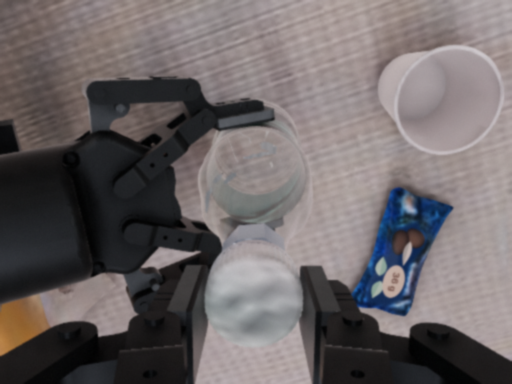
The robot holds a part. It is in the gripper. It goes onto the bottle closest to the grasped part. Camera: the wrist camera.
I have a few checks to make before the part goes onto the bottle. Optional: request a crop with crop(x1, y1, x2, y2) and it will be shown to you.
crop(160, 210, 310, 360)
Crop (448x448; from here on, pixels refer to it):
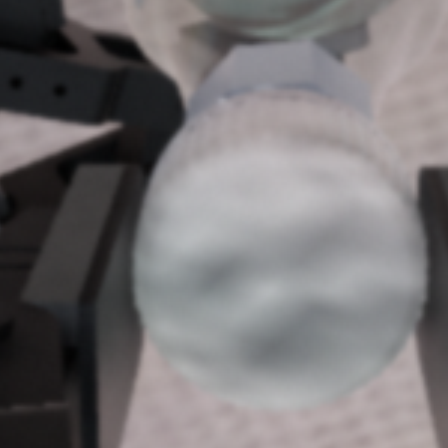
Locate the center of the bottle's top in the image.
(280, 172)
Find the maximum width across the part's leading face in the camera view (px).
270
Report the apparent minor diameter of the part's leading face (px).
253
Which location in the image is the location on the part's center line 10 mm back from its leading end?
(280, 252)
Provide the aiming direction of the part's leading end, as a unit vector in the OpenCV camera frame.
[0.00, -0.19, 0.98]
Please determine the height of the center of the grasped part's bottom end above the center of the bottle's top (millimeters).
15
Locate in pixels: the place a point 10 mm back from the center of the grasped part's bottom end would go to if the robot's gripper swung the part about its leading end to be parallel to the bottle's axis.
(279, 264)
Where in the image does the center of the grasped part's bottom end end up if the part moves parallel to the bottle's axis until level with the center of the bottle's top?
(282, 156)
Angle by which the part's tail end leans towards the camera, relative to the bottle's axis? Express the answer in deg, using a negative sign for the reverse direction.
+8
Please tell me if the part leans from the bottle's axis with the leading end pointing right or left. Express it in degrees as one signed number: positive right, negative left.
0
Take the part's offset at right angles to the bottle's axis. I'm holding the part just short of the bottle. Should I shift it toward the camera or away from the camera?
I should shift it away from the camera.
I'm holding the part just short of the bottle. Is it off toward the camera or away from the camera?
It's off toward the camera.
